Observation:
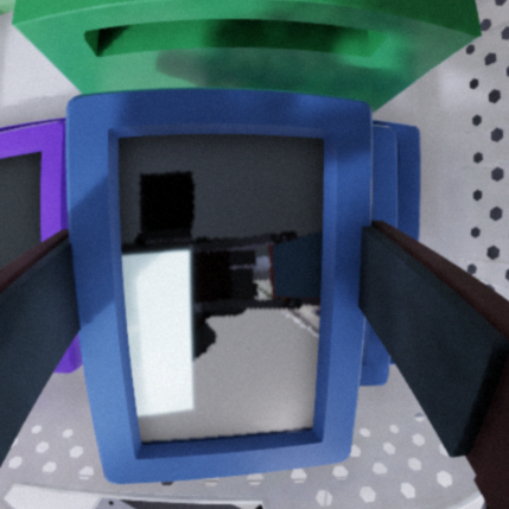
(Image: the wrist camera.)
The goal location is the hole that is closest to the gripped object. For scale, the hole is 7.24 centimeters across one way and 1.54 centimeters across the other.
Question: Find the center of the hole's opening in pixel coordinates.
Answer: (236, 34)

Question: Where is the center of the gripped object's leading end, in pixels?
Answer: (222, 92)

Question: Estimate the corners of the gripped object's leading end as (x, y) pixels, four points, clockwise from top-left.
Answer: (64, 92), (374, 98), (351, 110), (78, 107)

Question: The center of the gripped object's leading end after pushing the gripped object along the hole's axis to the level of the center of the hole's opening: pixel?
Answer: (222, 34)

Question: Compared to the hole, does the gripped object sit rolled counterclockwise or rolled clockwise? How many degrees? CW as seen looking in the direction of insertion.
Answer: Clockwise, 6°

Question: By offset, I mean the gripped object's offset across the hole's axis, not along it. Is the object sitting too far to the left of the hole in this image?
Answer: Yes

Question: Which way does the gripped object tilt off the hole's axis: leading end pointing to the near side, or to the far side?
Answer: Near side

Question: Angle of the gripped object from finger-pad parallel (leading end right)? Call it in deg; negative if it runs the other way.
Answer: 1
